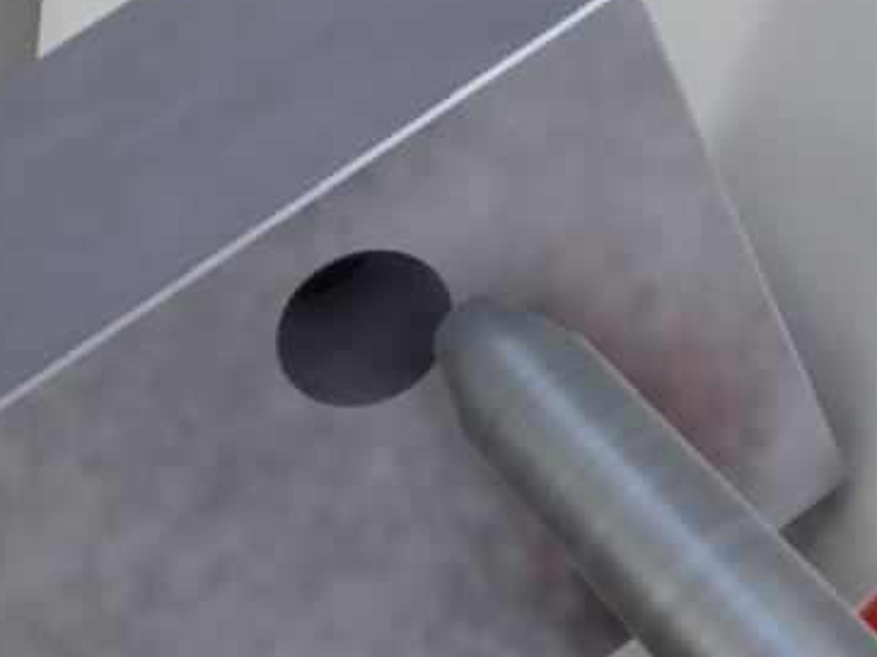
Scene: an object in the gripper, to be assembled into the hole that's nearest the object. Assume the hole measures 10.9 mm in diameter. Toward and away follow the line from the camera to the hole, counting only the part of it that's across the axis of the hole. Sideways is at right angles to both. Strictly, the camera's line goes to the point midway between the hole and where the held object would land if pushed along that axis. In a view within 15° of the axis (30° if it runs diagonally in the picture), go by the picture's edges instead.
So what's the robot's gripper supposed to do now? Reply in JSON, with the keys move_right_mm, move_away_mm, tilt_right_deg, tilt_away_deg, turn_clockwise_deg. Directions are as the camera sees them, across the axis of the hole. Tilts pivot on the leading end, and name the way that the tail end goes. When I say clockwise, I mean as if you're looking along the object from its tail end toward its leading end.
{"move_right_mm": -4.7, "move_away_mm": 4.1, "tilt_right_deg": -4, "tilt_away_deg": -11, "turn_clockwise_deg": 0}

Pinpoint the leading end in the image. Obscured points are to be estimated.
[468, 327]

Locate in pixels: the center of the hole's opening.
[367, 330]

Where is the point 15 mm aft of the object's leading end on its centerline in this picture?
[631, 504]

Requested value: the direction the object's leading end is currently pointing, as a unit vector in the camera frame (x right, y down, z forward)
[-0.61, -0.61, 0.51]

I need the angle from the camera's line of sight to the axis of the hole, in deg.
36

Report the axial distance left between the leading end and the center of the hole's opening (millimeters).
10.3

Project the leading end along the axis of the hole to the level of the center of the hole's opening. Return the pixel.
[400, 239]

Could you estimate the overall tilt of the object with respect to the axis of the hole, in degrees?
12
